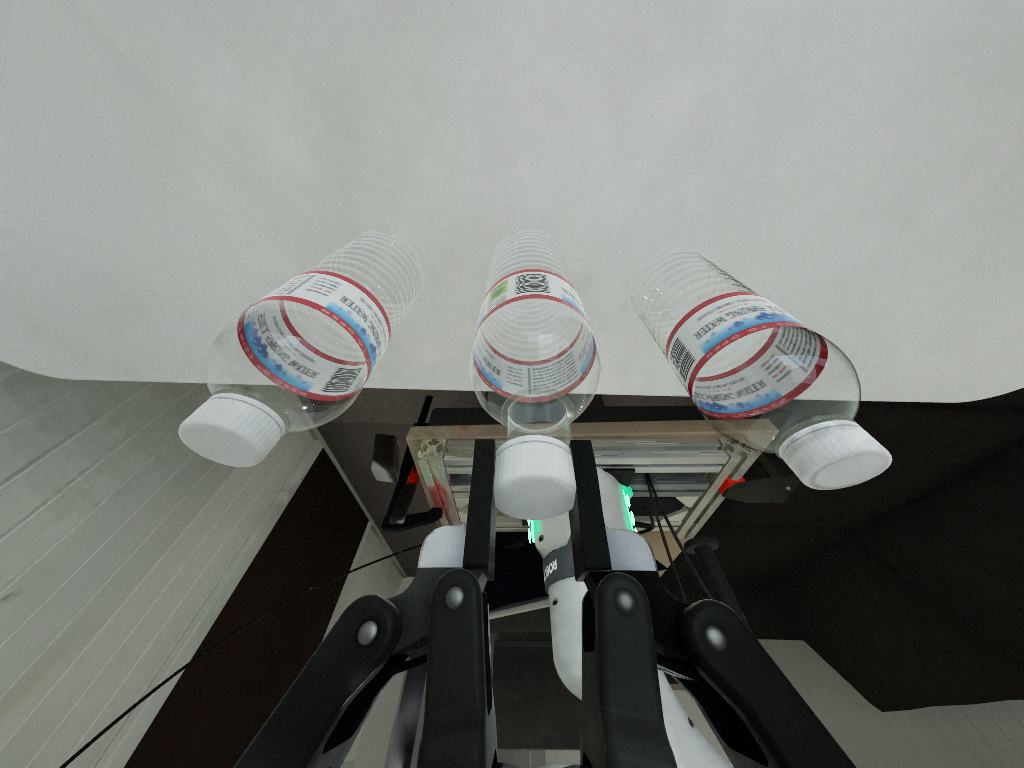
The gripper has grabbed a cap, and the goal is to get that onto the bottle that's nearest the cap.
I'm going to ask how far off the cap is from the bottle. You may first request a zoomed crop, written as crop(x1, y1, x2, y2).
crop(450, 380, 630, 560)
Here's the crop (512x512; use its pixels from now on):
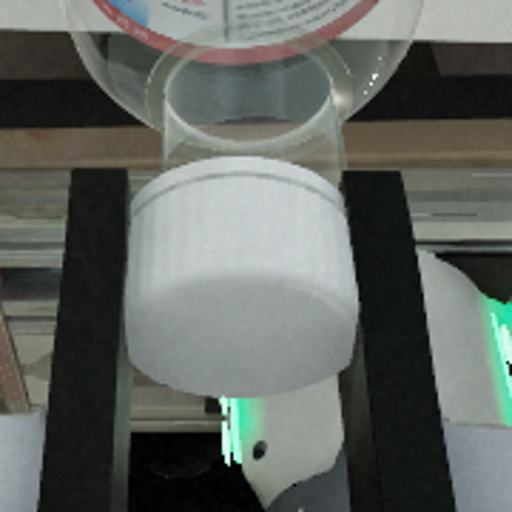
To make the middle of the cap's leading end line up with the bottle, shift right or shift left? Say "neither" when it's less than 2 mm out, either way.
right
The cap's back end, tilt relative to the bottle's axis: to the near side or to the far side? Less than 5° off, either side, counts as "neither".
neither
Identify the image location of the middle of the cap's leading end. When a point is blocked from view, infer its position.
[237, 232]
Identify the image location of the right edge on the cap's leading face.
[352, 228]
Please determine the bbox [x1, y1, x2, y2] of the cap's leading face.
[123, 156, 352, 295]
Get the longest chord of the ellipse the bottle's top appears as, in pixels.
208
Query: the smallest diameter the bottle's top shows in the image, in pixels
143
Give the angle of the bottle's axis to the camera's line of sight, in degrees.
47
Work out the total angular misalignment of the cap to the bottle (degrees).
1
